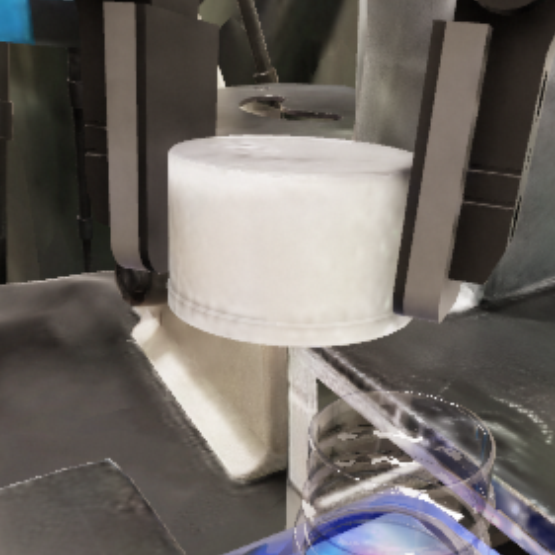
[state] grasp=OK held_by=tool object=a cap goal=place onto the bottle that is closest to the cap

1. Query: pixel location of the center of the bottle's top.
(400, 433)
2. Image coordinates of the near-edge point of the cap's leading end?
(279, 346)
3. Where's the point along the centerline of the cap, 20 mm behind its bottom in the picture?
(297, 175)
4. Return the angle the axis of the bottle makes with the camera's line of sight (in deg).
56°
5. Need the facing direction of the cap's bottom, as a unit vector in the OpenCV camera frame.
[-0.05, 0.88, 0.48]
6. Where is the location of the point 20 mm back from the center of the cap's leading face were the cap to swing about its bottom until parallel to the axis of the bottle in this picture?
(294, 177)
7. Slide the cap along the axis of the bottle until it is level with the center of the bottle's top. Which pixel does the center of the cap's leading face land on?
(291, 417)
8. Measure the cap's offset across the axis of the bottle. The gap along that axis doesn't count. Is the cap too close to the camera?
No.
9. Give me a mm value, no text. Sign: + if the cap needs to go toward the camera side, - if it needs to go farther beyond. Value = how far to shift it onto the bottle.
2.9
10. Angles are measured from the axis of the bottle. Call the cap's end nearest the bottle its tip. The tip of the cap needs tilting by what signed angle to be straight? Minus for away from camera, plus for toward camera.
-5°
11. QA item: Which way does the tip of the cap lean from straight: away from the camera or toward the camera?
The tip leans 5° toward the camera.
